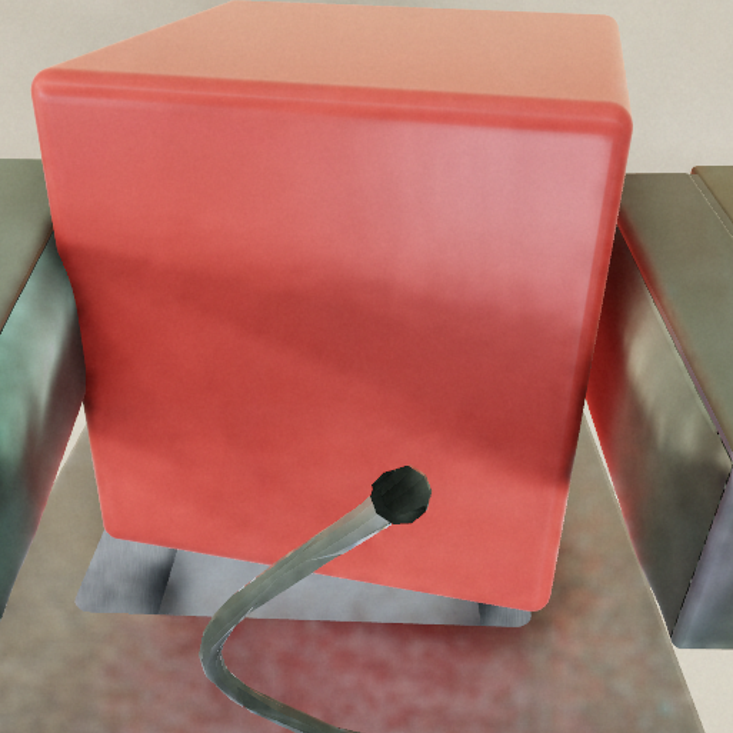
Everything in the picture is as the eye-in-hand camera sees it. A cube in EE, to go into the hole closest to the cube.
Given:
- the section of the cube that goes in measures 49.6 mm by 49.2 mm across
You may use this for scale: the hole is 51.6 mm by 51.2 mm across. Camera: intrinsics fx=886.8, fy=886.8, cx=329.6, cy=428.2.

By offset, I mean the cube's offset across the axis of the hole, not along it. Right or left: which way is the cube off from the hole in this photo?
It's off to the right.

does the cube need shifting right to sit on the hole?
no

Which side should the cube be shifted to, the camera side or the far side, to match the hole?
The far side, 2.1 mm.

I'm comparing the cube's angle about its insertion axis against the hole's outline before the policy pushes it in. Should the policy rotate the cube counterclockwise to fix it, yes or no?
Yes.

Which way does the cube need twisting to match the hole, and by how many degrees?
Counterclockwise, 11°

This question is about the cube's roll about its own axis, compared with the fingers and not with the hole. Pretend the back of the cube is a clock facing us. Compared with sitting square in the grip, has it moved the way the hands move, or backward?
It has moved the way the hands move, 13°.

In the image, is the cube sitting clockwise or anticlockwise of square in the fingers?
clockwise
